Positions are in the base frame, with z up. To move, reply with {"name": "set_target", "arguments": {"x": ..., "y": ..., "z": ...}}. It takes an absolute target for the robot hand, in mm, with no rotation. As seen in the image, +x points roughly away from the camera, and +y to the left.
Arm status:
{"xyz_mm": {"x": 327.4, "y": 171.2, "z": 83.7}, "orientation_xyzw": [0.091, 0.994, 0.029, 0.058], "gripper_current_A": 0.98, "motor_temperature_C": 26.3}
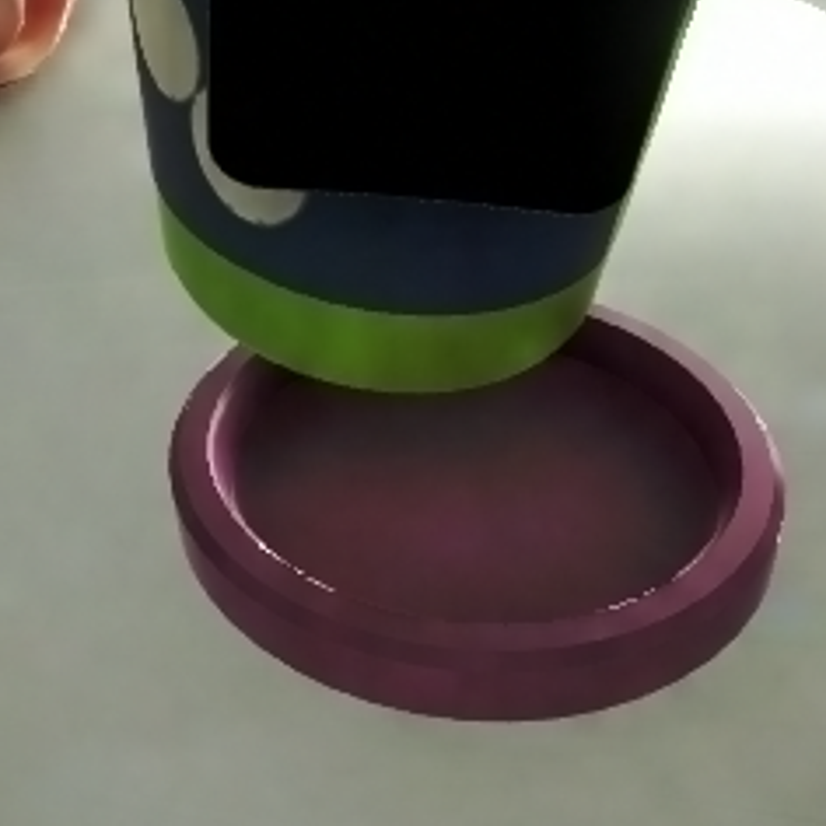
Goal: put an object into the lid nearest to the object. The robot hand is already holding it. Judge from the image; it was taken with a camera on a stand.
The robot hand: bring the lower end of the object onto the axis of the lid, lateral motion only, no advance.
{"name": "set_target", "arguments": {"x": 314.0, "y": 165.6, "z": 83.7}}
